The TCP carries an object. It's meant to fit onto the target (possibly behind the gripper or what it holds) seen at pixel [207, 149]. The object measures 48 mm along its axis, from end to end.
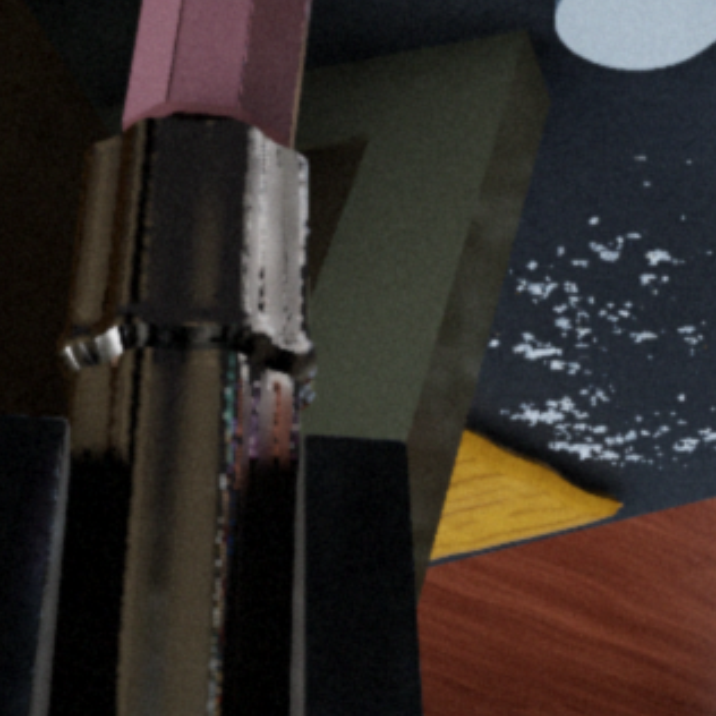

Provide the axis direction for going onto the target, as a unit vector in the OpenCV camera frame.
[0.10, -0.92, 0.37]

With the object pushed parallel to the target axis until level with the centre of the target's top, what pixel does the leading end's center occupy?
(205, 122)

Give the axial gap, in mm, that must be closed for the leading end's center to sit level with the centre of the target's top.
5 mm

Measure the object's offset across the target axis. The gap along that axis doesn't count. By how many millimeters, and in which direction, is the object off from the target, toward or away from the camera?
4 mm toward the camera

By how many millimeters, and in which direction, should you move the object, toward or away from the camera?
4 mm away from the camera

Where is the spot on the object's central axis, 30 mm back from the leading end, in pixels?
(178, 572)

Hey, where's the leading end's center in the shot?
(196, 178)

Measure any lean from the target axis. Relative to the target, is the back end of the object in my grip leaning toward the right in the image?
Yes

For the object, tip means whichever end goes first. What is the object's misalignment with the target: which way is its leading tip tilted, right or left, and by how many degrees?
Left, 5 degrees

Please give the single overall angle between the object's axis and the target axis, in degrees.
5 degrees
